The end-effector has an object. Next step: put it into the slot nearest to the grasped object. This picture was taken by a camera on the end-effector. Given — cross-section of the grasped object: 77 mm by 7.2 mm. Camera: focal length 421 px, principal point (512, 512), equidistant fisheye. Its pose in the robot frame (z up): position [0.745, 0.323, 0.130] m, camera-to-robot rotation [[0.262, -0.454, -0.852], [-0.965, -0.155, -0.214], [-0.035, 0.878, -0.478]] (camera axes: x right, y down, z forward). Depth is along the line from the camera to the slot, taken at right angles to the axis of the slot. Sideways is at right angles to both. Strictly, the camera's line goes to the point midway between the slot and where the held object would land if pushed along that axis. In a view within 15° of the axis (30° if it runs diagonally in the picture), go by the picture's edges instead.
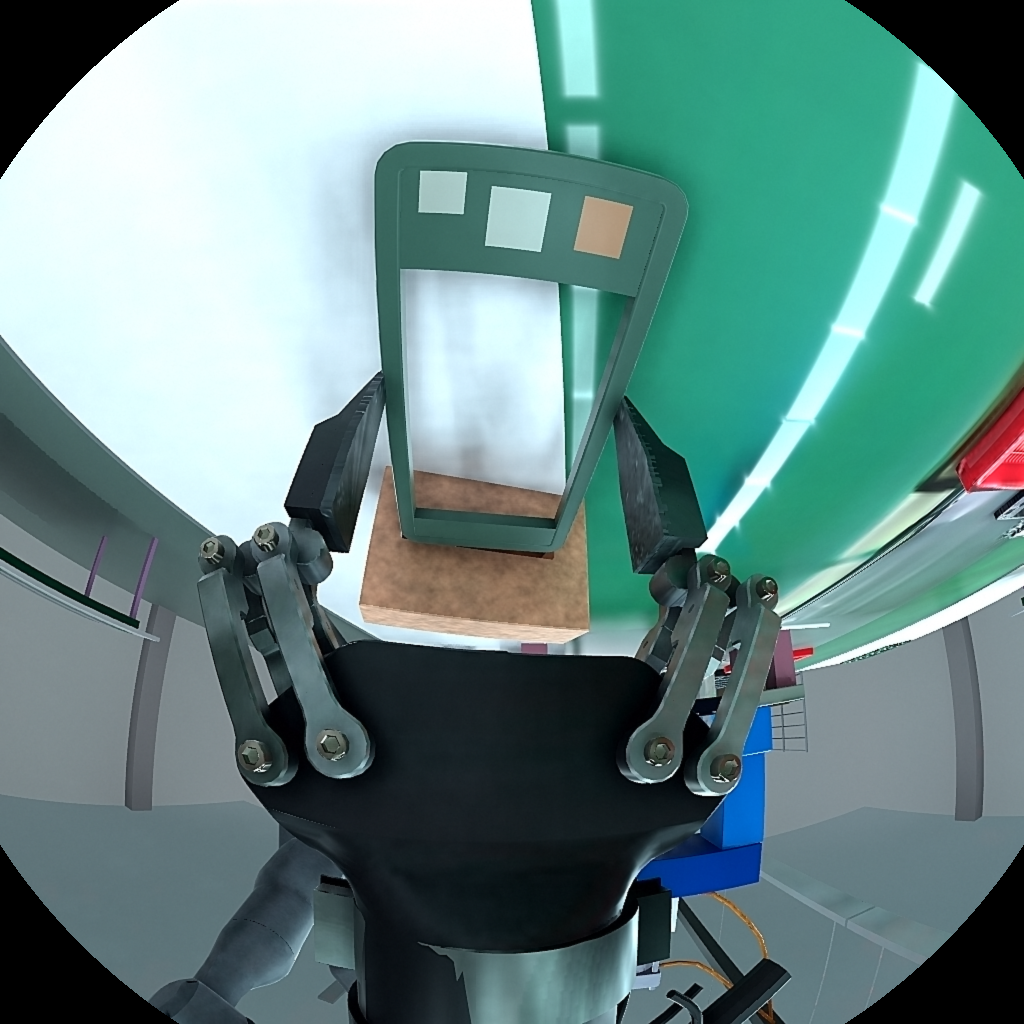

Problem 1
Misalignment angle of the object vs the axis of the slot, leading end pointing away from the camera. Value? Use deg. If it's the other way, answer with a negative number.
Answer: -5
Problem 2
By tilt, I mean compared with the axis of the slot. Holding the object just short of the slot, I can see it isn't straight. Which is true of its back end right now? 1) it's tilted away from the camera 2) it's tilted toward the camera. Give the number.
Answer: 1
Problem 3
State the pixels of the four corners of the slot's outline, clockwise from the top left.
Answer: (402, 520), (554, 543), (554, 559), (399, 537)
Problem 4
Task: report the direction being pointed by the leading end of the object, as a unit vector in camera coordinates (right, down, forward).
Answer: [-0.13, 0.60, 0.79]
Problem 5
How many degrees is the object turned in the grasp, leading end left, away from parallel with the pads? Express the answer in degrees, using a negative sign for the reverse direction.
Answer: 0
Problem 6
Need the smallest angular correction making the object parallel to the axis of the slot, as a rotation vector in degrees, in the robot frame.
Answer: [0, -9, -8]
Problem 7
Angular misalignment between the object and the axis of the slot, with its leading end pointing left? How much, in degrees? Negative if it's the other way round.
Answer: -11
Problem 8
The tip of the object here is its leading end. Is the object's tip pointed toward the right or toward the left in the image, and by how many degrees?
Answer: Toward the right, 11°
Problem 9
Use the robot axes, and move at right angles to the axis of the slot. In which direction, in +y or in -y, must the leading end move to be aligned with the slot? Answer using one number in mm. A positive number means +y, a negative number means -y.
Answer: 0
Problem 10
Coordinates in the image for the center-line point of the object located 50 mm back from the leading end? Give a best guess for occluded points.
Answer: (491, 473)
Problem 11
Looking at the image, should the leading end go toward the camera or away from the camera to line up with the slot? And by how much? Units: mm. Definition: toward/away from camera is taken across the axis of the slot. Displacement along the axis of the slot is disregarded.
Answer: Away, 3 mm
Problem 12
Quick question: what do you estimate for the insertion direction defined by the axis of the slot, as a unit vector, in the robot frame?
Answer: [-1.00, 0.00, 0.00]
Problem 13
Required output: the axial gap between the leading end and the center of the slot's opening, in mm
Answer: 7 mm
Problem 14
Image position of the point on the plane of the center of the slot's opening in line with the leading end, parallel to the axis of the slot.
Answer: (479, 548)
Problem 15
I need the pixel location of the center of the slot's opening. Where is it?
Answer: (479, 541)
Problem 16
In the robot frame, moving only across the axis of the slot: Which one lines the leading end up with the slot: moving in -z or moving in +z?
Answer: -z
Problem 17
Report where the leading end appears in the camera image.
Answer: (482, 542)
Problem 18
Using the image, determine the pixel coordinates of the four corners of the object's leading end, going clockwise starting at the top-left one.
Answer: (412, 530), (552, 541), (552, 554), (410, 543)
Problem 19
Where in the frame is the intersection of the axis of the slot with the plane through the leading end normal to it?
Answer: (482, 535)
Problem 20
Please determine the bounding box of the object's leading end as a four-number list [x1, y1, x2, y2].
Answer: [410, 530, 552, 554]
